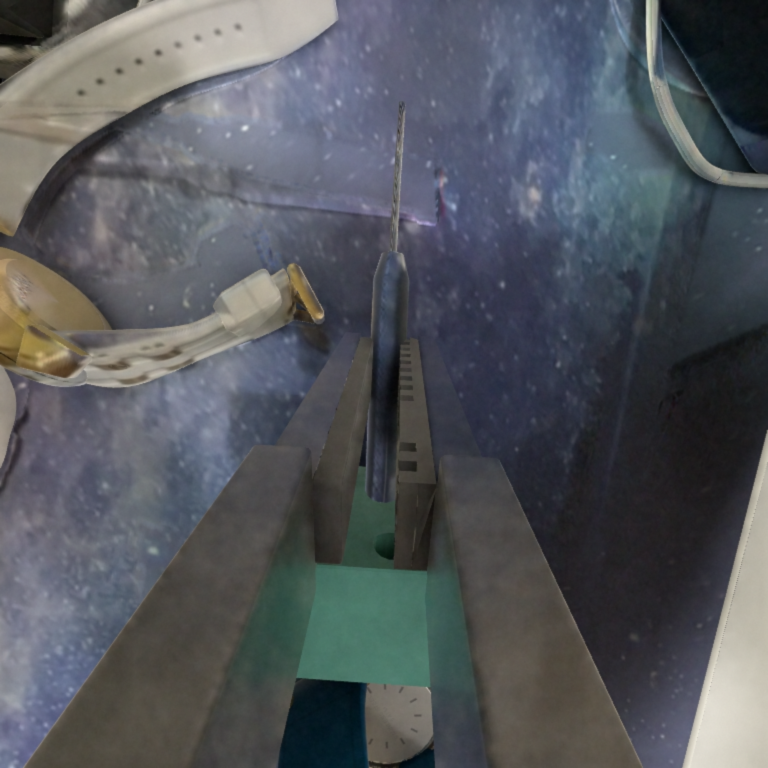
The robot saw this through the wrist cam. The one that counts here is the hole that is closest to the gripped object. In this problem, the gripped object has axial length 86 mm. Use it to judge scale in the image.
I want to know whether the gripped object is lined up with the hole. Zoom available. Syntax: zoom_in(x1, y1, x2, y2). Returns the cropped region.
zoom_in(210, 320, 550, 660)
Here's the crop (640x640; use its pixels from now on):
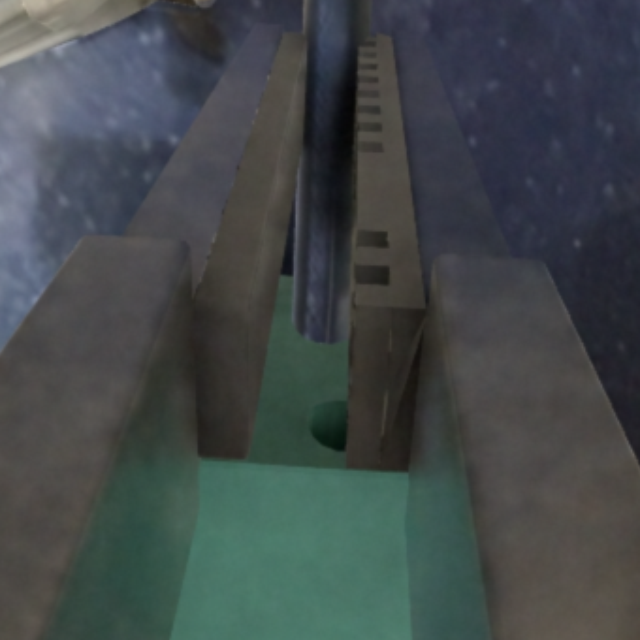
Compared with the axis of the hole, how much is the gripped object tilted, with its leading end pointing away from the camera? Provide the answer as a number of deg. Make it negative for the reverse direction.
+1
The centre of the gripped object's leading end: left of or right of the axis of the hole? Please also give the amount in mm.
Left, 2.8 mm
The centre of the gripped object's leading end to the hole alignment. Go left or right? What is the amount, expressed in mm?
Right, 2.8 mm
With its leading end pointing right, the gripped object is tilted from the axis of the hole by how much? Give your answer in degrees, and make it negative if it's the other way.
+1
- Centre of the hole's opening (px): (343,424)
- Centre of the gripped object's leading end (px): (325,328)
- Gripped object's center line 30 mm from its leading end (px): (336,85)
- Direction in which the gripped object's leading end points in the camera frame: [-0.04, 0.99, 0.11]
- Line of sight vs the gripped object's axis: 69°
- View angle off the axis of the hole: 63°
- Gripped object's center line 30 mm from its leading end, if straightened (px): (339,85)
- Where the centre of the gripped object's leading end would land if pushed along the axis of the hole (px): (320,422)
